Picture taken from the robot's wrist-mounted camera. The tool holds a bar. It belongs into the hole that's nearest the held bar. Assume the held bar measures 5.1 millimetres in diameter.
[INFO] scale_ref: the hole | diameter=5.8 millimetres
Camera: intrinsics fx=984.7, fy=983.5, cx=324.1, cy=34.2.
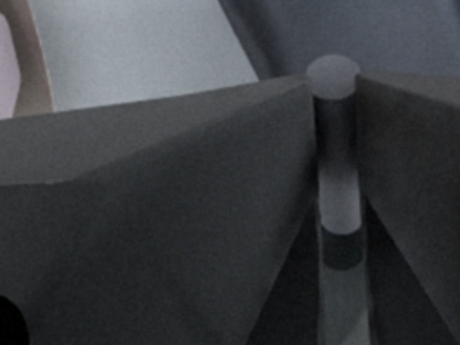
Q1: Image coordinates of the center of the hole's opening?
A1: (341, 246)
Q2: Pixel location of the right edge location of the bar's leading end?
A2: (365, 211)
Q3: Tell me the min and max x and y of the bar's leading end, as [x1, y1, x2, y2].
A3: [318, 193, 365, 235]
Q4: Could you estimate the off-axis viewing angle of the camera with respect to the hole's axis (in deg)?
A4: 25°
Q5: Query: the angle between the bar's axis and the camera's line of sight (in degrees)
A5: 27°
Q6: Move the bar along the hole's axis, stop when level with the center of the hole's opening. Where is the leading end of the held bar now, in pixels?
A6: (343, 232)
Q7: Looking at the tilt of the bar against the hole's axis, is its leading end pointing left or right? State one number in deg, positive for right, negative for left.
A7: -1
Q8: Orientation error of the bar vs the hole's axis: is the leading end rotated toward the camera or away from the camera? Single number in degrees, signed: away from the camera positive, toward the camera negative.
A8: -1
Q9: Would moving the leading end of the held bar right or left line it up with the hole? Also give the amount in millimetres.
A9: 0 mm
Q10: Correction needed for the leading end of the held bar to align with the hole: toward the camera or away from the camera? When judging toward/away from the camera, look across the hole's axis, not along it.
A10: Toward
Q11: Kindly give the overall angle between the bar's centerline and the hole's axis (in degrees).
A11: 1°
